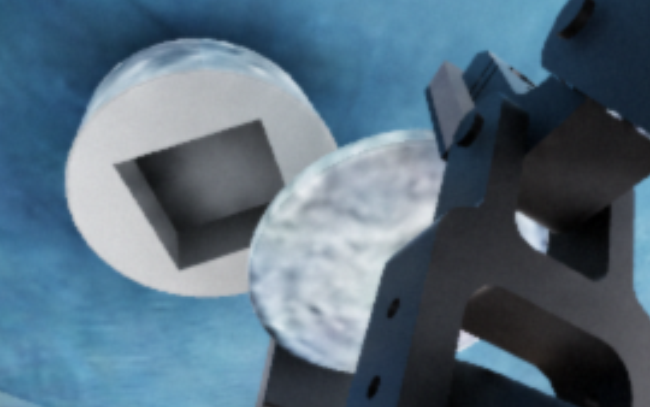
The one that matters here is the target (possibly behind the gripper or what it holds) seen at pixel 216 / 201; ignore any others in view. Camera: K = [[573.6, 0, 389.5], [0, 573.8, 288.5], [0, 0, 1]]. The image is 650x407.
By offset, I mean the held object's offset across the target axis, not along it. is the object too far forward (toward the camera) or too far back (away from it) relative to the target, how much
too far back, 11.2 mm
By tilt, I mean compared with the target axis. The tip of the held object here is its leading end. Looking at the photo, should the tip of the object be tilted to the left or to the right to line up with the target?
To the left.
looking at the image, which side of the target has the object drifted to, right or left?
right
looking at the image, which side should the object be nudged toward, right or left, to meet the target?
left
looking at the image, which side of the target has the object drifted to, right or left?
right
